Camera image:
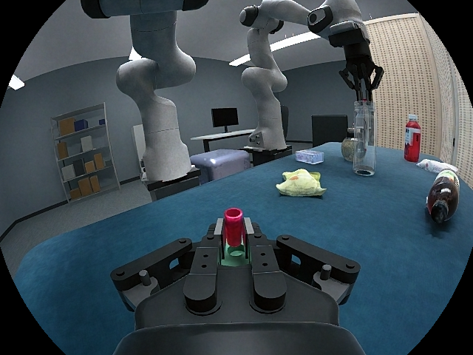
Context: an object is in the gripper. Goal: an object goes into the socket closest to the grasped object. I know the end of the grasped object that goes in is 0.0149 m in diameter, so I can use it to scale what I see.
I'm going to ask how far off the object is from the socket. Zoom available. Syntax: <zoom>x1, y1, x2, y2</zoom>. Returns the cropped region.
<zoom>200, 180, 300, 280</zoom>
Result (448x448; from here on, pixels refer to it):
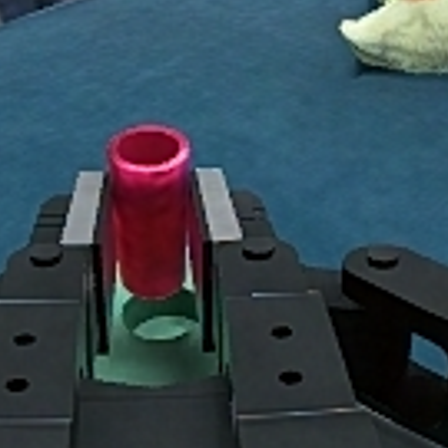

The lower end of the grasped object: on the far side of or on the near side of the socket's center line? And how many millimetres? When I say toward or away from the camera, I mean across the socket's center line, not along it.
4.1 mm to the near side

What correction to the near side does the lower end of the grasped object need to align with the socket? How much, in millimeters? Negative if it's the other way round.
-4.1

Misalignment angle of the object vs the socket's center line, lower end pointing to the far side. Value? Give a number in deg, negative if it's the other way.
6

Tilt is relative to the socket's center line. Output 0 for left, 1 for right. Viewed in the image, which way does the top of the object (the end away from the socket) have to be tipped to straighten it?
0

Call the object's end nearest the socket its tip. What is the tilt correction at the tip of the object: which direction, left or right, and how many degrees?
Right, 4°

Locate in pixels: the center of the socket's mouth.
(162, 311)

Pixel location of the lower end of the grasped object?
(153, 278)

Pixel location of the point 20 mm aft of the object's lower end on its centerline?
(150, 209)

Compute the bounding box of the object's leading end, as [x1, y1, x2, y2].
[119, 256, 186, 301]

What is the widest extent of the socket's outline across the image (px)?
83

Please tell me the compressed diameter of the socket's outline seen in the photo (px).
53

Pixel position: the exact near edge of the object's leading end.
(156, 301)

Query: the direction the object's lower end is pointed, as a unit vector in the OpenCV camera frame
[0.02, 0.92, 0.38]

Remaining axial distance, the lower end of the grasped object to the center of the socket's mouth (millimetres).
13.9 mm
